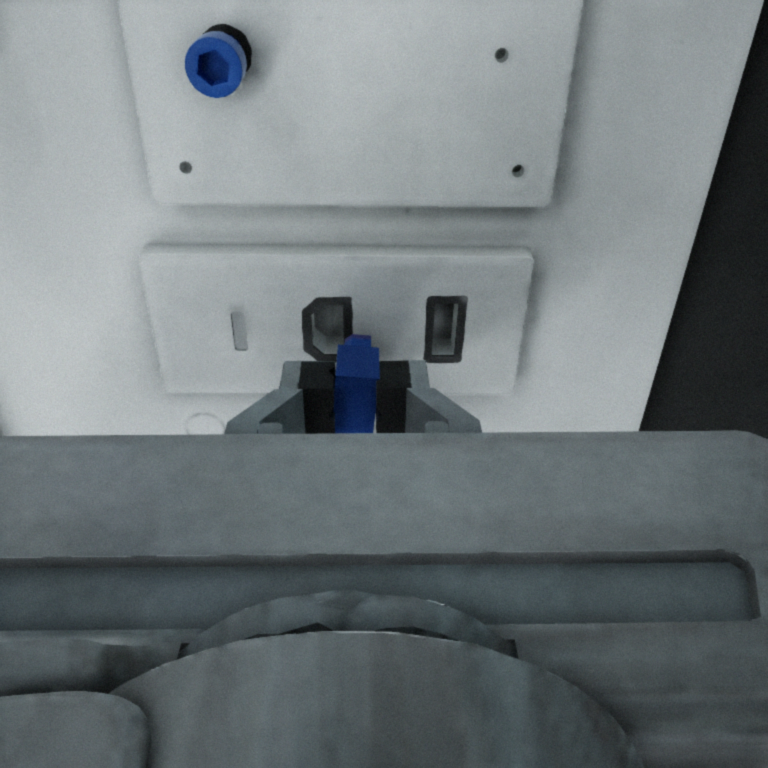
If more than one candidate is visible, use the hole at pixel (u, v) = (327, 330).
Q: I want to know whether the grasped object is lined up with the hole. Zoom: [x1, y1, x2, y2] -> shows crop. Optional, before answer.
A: [270, 260, 450, 440]
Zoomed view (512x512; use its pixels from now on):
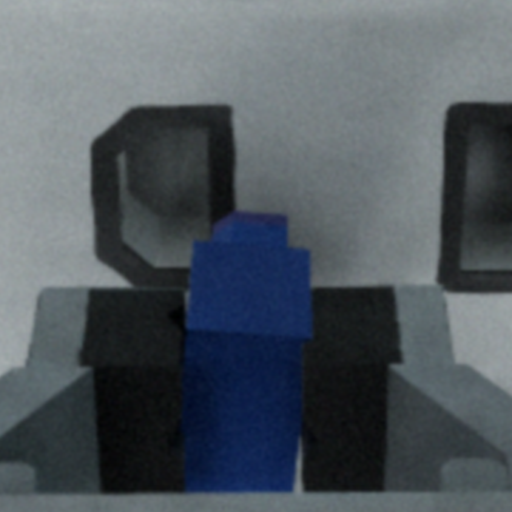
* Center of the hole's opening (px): (164, 201)
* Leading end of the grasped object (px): (244, 278)
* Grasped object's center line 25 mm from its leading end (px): (241, 412)
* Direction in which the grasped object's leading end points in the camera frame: [-0.02, -0.56, 0.83]
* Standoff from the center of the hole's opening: 0.61 cm
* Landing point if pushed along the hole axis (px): (245, 248)
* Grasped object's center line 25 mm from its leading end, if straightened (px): (242, 416)

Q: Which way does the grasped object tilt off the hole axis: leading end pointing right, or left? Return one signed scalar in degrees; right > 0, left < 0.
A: 0

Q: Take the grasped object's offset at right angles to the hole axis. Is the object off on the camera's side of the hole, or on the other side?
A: the other side

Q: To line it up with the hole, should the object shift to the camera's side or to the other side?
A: the camera's side
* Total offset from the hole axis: 1.07 cm
